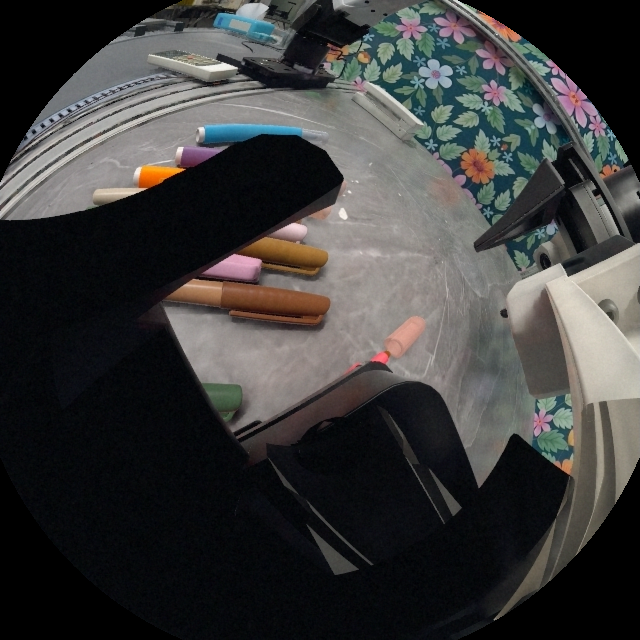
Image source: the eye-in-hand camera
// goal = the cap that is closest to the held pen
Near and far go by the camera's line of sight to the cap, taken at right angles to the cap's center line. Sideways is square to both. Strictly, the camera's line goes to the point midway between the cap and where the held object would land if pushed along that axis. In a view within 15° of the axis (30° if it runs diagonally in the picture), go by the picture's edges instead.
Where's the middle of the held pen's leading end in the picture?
(389, 351)

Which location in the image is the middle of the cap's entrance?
(393, 347)

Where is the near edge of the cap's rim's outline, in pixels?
(398, 343)

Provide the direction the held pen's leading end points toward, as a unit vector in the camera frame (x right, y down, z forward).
[0.68, -0.39, 0.62]

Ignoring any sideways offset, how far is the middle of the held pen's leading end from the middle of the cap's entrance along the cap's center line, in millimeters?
7.0 mm

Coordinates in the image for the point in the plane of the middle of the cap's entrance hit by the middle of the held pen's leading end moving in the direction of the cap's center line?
(395, 346)

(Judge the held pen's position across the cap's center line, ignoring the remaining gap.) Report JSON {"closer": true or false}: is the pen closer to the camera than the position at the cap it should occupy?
{"closer": true}

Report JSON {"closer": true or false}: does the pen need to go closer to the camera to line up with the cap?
{"closer": false}
